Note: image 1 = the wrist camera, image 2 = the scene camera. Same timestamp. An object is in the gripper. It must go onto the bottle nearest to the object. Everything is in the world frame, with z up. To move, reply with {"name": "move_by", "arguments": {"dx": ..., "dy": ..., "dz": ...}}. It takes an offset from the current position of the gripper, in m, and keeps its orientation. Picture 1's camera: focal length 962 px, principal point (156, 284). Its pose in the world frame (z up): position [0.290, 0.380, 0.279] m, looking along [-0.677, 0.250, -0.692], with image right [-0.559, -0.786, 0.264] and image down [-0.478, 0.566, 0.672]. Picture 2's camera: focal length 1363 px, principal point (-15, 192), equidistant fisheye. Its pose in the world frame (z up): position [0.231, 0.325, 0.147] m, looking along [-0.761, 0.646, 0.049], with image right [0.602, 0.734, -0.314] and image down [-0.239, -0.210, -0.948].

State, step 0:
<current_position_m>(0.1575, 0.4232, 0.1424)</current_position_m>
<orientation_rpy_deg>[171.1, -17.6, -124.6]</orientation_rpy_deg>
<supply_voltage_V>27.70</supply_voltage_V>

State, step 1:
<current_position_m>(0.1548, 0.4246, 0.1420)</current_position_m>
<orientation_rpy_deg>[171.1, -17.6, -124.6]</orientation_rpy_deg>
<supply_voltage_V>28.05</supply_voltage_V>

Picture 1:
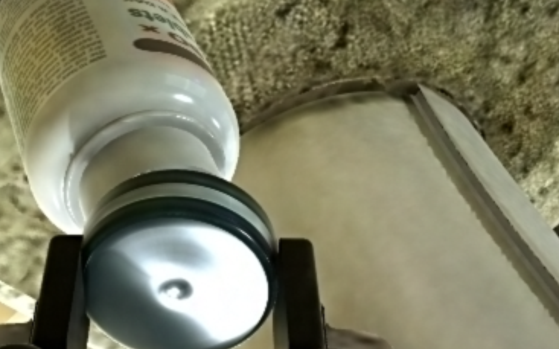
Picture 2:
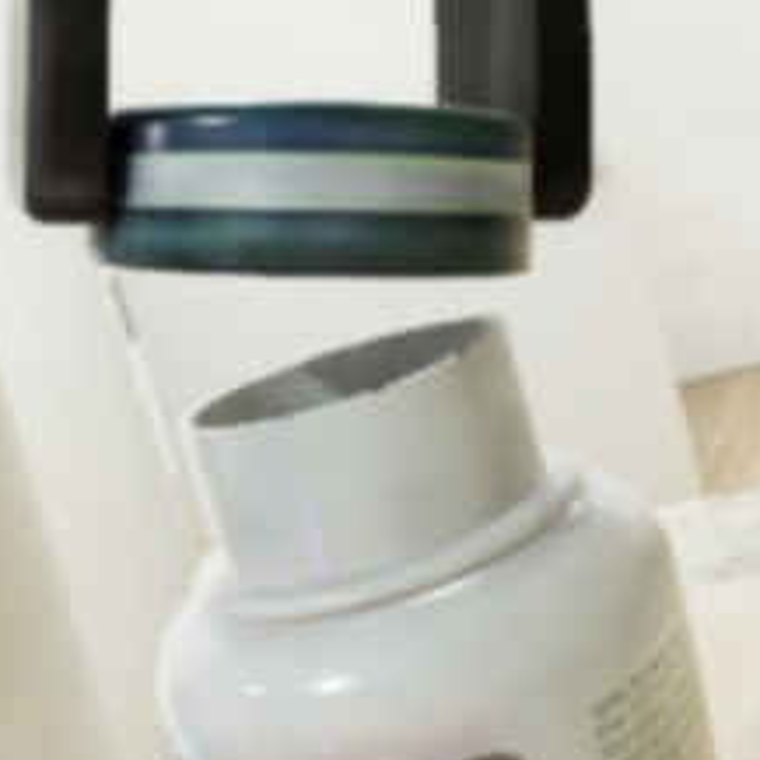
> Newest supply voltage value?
28.05 V
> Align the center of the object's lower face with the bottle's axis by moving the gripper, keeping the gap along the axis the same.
{"name": "move_by", "arguments": {"dx": -0.0011, "dy": 0.0013, "dz": 0.0000}}
